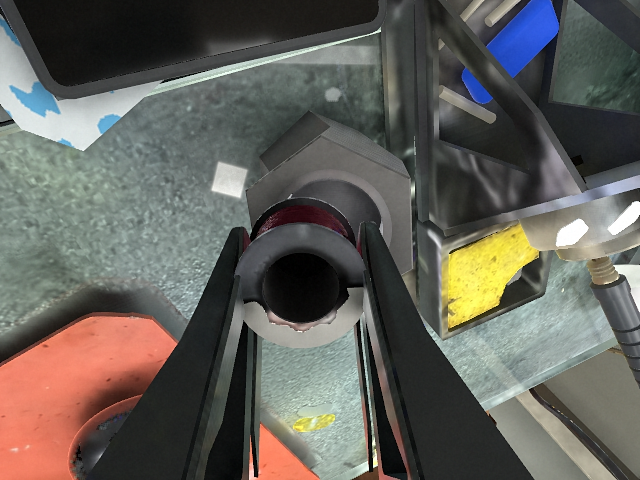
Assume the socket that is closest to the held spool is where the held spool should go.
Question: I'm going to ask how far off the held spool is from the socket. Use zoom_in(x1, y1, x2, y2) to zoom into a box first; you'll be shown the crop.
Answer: zoom_in(210, 90, 470, 350)
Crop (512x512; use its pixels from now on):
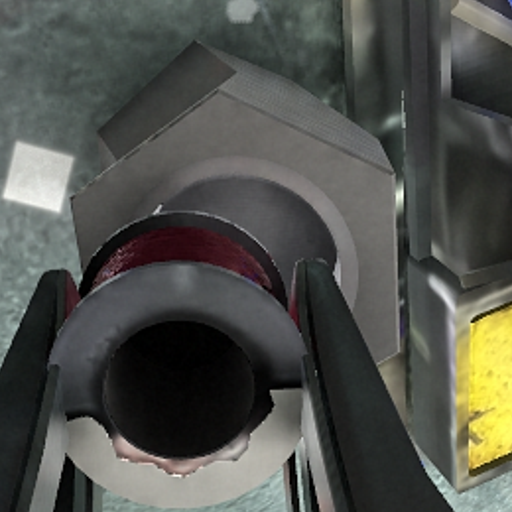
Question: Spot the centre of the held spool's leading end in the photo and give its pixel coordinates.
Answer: (182, 313)
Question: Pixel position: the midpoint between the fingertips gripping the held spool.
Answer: (180, 298)
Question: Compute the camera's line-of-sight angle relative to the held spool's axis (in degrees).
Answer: 20 deg
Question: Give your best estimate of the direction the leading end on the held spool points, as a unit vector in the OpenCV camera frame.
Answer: [-0.03, -0.33, 0.94]
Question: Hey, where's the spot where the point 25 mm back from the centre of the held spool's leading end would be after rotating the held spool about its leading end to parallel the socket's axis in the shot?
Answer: (149, 389)
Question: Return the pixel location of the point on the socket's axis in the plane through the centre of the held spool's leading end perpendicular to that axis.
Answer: (230, 297)
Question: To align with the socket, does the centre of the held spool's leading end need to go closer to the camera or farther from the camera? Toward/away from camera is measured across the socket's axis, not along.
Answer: Closer
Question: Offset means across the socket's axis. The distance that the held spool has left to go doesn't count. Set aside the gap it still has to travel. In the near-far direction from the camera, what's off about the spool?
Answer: It's too far from the camera.
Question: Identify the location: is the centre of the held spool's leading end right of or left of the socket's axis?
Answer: Left
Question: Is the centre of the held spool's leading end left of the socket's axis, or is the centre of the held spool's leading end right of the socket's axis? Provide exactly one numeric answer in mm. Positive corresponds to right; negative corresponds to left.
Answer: -5.7
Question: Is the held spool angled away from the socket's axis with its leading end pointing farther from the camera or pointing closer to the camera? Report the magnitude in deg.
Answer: Farther, 3 deg
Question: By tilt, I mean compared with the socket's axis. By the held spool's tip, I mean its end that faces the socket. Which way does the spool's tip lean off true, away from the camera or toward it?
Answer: Away
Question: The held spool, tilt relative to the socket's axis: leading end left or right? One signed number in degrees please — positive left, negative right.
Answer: 8
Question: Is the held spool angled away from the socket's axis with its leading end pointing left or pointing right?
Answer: Left
